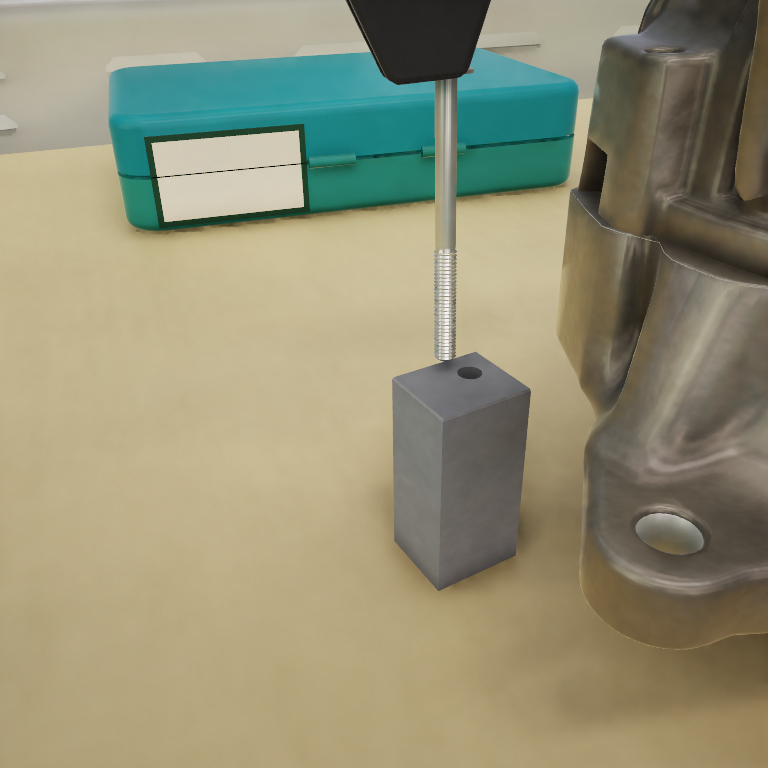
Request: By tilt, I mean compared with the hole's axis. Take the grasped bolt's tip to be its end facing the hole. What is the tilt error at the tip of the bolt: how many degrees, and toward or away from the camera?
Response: 6.0° toward the camera

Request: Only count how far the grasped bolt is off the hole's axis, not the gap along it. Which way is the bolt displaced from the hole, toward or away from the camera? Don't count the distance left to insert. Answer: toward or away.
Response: away

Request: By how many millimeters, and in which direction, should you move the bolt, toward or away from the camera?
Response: 2 mm toward the camera

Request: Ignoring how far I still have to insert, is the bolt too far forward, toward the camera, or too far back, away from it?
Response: It's too far back.

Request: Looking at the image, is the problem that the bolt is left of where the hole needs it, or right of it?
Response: It's left of it.
